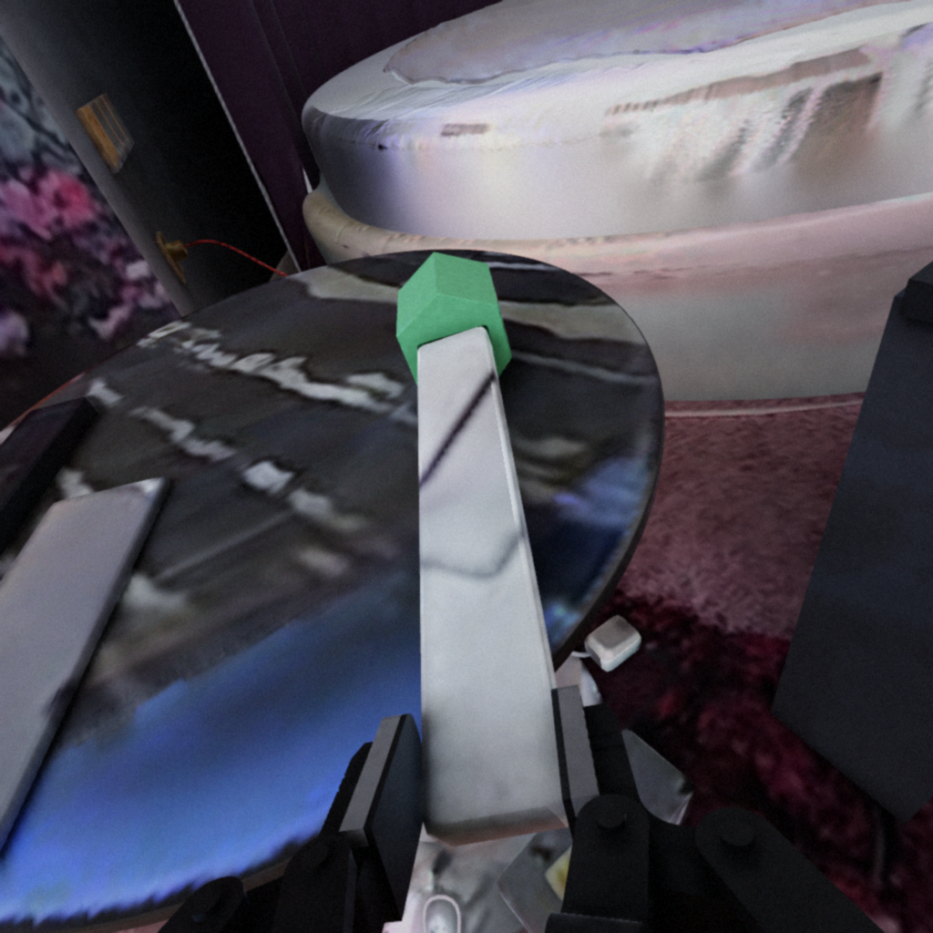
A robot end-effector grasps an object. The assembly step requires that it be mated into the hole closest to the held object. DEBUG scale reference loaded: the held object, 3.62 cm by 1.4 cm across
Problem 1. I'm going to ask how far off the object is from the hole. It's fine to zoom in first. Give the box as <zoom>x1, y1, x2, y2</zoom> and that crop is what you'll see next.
<zoom>230, 250, 540, 560</zoom>
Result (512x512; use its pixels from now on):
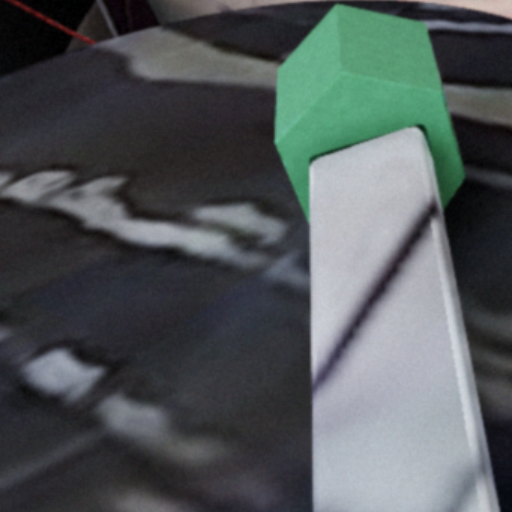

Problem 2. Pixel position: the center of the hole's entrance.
(372, 161)

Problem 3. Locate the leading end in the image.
(370, 158)

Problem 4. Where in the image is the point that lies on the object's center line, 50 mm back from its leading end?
(380, 258)

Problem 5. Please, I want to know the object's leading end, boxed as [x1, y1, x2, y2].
[311, 124, 428, 189]

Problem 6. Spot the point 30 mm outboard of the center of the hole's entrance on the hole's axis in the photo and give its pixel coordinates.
(378, 214)

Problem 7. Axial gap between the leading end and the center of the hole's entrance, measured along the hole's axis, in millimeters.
3 mm

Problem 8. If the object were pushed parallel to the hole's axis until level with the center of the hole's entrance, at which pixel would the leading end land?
(369, 153)

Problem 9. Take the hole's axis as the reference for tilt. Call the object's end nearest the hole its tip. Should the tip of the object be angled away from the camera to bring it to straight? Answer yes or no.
yes

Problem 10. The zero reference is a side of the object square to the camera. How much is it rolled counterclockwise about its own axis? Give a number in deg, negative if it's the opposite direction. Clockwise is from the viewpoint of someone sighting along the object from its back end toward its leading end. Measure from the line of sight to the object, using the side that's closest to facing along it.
15

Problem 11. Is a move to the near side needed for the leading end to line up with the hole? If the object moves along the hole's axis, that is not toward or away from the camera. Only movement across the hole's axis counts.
no

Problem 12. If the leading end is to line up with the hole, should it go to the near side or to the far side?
far side

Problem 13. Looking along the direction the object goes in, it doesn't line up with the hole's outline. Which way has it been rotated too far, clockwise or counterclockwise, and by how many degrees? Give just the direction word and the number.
counterclockwise 2

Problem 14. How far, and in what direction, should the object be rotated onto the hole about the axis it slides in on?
2 degrees clockwise

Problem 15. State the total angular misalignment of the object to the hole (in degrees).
2 deg
